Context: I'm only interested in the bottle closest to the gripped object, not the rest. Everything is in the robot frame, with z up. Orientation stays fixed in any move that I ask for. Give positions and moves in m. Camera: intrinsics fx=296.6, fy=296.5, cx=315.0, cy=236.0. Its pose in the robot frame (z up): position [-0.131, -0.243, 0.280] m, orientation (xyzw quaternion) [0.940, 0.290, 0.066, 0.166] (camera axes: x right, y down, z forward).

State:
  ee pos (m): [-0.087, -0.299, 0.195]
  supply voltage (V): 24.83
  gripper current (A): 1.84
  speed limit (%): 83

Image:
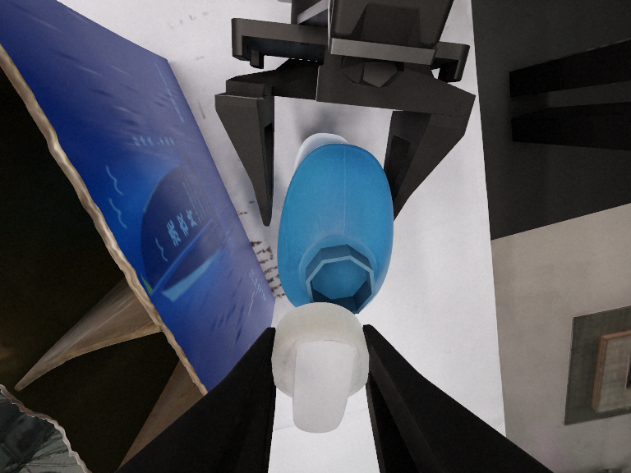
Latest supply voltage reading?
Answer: 24.83 V
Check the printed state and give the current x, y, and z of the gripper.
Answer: [-0.087, -0.299, 0.195]
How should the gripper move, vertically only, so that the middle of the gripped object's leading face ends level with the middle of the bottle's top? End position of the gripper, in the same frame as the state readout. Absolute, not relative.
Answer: [-0.087, -0.299, 0.186]
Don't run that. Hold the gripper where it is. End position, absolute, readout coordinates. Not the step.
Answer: [-0.087, -0.299, 0.195]
